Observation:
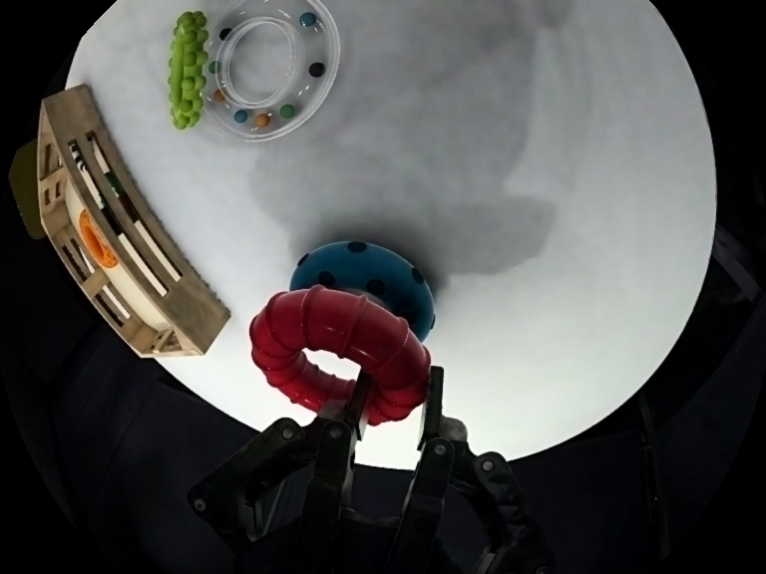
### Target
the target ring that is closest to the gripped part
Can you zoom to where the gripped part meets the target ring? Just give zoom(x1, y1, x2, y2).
zoom(260, 200, 480, 420)
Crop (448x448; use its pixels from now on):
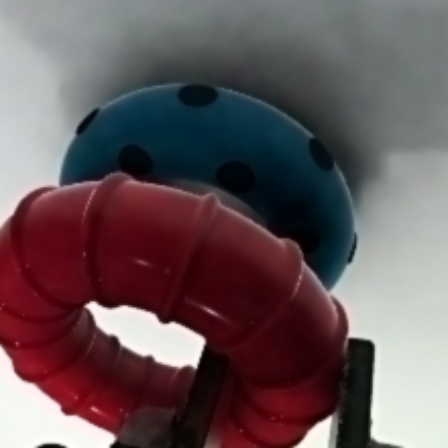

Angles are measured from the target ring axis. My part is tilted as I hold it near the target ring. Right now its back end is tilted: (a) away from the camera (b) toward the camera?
b

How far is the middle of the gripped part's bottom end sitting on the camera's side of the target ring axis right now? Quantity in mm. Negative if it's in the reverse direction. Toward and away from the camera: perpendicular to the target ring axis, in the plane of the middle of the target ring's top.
8

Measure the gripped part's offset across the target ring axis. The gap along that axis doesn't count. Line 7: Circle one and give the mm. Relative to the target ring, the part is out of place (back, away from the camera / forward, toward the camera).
Forward, toward the camera, 8 mm

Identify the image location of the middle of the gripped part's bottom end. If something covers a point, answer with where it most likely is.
(172, 299)

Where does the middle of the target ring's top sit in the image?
(189, 256)

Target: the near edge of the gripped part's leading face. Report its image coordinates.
(211, 191)

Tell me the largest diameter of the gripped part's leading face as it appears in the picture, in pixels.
301 px

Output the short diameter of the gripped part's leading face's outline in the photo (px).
183 px

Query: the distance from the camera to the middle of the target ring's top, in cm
16.7 cm

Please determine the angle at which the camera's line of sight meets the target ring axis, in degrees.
52°

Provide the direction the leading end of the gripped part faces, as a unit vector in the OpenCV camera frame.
[0.20, -0.59, 0.78]

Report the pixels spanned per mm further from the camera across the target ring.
2.0

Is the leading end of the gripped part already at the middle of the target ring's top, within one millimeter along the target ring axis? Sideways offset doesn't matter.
no

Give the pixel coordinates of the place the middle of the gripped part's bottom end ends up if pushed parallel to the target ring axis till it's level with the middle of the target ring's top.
(193, 240)

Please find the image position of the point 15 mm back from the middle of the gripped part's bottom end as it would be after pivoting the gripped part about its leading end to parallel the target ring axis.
(155, 346)
